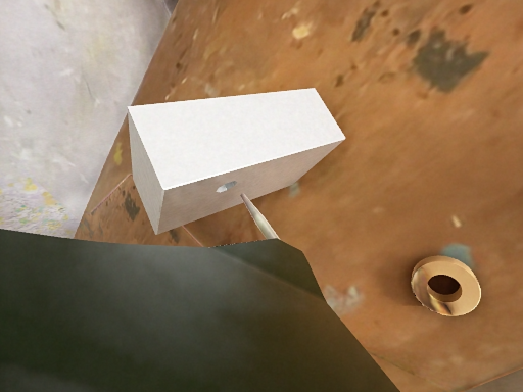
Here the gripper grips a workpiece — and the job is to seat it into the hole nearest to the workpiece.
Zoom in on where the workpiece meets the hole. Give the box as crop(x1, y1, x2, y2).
crop(180, 160, 290, 270)
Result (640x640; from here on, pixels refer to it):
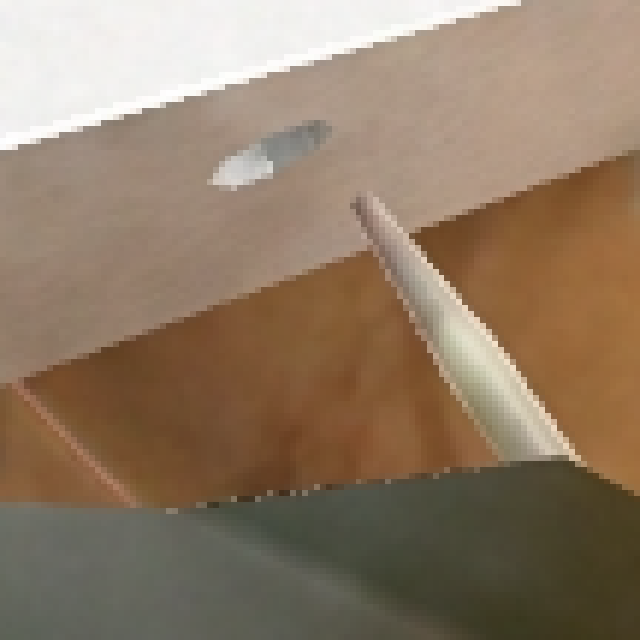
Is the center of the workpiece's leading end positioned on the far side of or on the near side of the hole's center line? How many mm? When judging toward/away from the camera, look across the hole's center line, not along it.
4.4 mm to the far side
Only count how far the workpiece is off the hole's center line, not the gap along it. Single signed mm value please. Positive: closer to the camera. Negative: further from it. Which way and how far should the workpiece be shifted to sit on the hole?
4.4
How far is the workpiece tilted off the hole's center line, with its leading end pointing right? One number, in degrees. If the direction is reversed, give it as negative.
-8
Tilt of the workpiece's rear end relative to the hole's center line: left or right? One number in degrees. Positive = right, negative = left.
8
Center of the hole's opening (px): [272, 155]
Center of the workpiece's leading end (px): [356, 195]
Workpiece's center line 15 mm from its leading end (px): [468, 355]
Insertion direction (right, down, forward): [-0.45, -0.87, 0.20]
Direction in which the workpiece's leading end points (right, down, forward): [-0.56, -0.77, 0.31]
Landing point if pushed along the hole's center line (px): [331, 145]
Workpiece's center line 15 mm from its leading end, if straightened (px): [445, 374]
